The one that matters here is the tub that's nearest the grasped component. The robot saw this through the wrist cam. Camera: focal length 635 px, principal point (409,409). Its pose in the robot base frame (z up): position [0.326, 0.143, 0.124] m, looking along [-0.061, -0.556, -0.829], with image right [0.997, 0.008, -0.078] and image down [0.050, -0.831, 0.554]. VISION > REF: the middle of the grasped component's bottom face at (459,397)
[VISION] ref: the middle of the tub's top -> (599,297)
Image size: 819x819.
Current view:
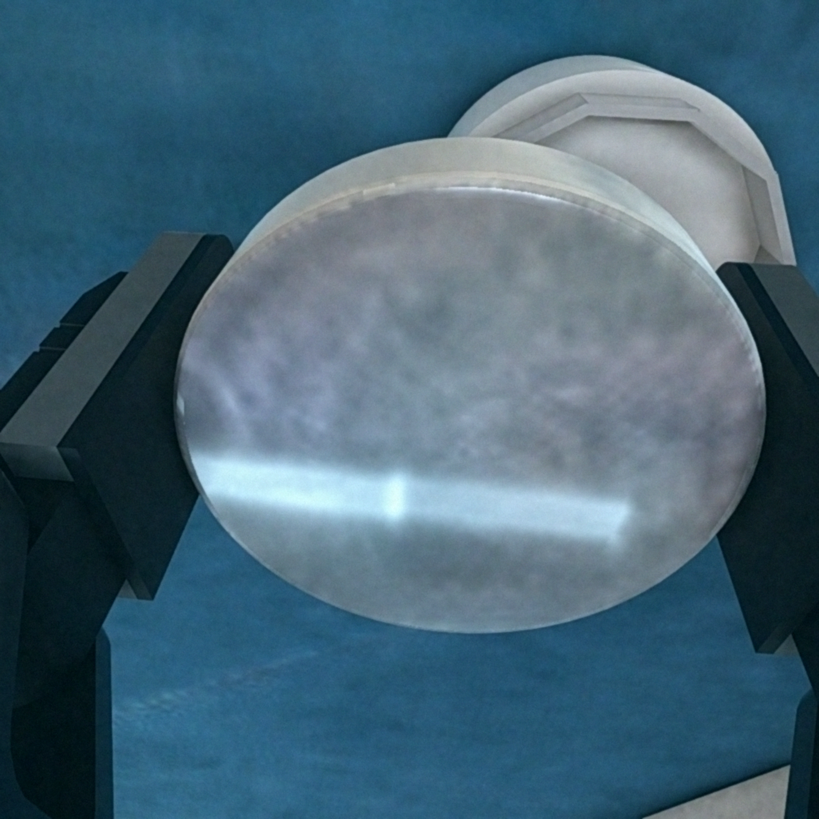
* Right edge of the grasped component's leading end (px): (727,349)
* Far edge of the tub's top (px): (617,439)
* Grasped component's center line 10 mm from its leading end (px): (457,453)
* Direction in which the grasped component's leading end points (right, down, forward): [0.08, -0.61, 0.79]
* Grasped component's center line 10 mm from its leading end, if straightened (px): (457,449)
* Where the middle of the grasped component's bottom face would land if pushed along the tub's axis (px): (461,308)
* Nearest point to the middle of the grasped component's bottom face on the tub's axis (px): (637,386)
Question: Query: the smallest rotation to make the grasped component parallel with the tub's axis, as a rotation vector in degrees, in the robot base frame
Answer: [-4, 0, 0]
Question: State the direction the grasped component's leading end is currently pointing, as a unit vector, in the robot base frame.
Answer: [0.01, 0.06, -1.00]
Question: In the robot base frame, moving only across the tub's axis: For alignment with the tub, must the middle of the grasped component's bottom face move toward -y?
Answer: No
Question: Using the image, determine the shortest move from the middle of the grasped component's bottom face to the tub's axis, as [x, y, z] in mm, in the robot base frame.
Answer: [19.8, 2.6, 0.0]
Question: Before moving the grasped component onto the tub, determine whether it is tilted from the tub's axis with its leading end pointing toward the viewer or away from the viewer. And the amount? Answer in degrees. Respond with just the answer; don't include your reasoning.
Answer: 3° toward
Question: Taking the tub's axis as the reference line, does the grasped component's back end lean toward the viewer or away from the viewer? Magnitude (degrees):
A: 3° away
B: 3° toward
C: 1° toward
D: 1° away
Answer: A
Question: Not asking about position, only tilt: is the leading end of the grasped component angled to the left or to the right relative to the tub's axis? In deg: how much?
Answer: 1° right
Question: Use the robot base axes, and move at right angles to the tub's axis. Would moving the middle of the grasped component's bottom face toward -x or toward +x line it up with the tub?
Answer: +x
